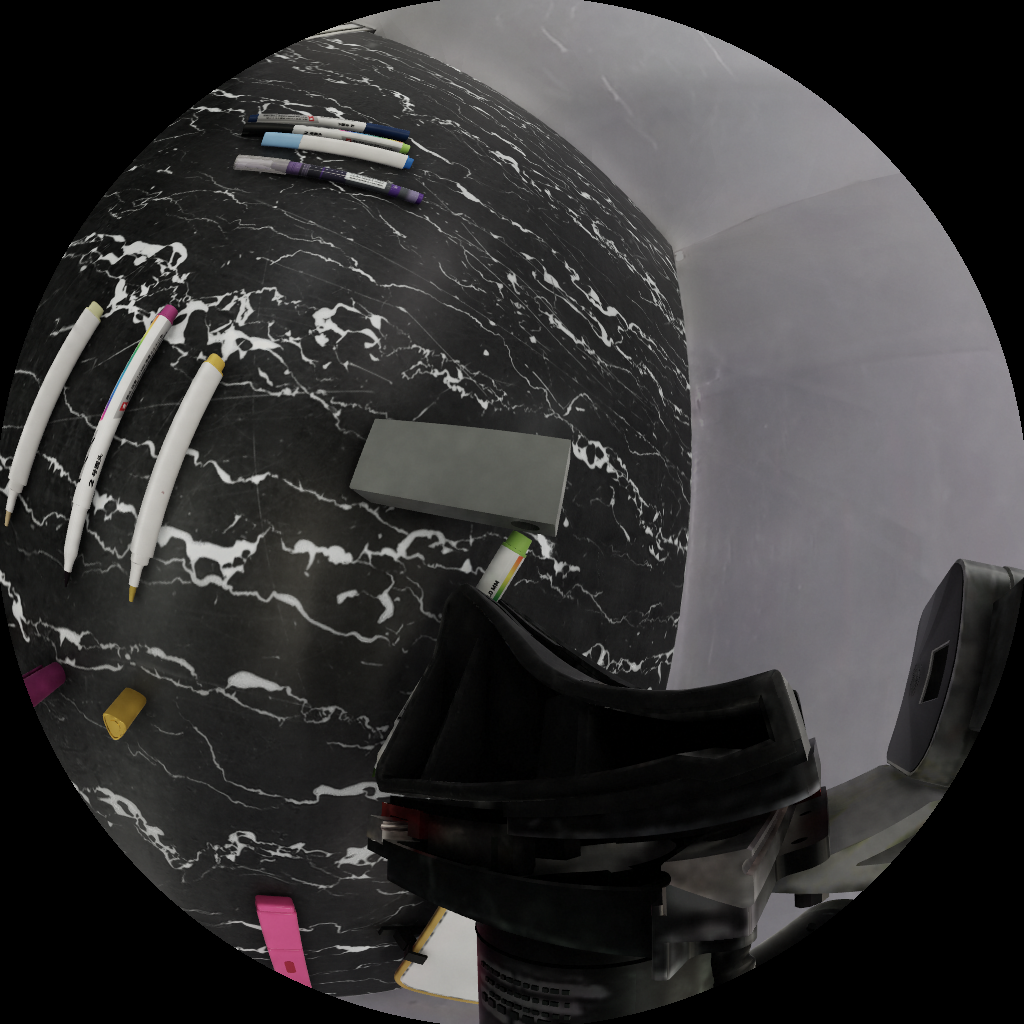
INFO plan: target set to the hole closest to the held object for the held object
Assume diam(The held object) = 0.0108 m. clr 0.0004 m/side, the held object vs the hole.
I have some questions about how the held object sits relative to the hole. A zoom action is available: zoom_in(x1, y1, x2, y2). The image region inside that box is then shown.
zoom_in(440, 500, 570, 630)
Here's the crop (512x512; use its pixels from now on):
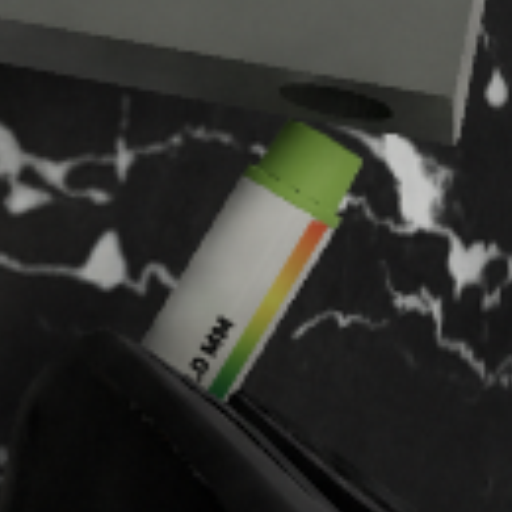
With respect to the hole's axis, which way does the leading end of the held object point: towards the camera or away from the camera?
towards
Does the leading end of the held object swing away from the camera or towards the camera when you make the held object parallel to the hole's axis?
away
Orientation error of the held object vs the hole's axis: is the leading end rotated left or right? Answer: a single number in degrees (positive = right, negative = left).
19
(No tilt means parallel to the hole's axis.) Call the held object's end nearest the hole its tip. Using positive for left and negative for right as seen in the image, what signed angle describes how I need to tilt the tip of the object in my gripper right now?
19°
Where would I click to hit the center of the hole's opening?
[335, 102]
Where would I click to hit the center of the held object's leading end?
[326, 139]
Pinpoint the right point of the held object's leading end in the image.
[364, 161]
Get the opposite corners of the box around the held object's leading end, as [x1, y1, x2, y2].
[288, 116, 364, 161]
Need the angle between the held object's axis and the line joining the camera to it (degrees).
86°
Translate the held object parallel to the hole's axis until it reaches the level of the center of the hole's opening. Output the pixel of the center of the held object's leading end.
[333, 108]
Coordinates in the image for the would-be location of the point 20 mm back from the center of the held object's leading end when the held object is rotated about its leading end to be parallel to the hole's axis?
[284, 331]
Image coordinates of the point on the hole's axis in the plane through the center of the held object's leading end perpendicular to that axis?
[329, 133]
